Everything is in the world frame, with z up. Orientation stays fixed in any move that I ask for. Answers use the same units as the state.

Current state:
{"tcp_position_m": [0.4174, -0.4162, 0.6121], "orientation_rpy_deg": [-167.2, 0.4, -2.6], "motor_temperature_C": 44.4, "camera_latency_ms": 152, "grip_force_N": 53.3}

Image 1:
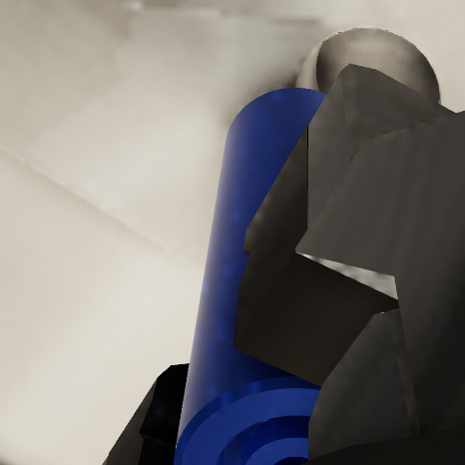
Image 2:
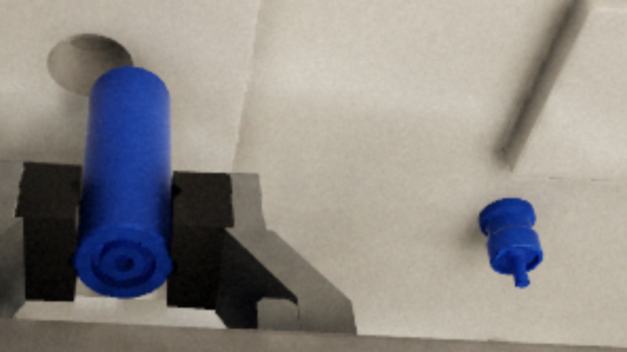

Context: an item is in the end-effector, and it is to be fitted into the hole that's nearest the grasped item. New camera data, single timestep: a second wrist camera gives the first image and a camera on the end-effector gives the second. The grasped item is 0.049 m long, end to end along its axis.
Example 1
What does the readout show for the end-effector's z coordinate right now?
0.6121

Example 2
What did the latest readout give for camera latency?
152 ms
